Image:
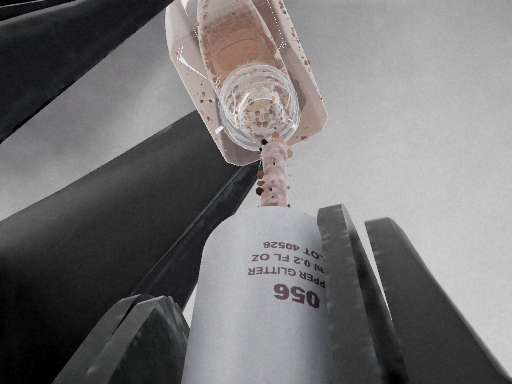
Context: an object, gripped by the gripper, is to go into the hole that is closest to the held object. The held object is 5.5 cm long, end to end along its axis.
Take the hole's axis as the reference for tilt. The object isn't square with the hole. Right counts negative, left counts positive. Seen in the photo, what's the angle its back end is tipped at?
10°

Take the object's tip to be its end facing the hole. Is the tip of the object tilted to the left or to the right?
The tip is tilted to the right.

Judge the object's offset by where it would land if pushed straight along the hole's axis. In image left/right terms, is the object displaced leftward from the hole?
No

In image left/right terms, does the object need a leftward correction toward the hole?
Yes

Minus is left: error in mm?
0.6 mm
